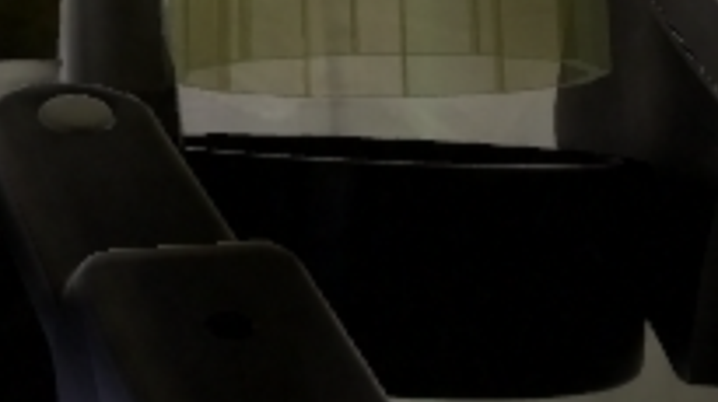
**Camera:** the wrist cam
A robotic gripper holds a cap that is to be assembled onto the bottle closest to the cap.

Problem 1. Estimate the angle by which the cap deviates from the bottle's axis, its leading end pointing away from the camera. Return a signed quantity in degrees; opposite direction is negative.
-7
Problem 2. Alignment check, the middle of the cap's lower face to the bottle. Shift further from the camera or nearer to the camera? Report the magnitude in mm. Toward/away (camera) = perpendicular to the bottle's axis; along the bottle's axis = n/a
Hard to tell from this view: somewhere between 5.0 mm nearer and 6.0 mm further. I'd look again from closer, or from another side.
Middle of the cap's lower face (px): (384, 147)
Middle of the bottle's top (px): (382, 78)
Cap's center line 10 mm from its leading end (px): (381, 276)
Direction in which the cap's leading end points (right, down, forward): [0.04, -0.99, 0.12]
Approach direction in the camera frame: [0.00, -0.97, 0.25]
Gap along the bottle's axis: 5.3 mm
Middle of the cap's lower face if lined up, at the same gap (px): (385, 146)
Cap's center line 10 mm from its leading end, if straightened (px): (389, 277)
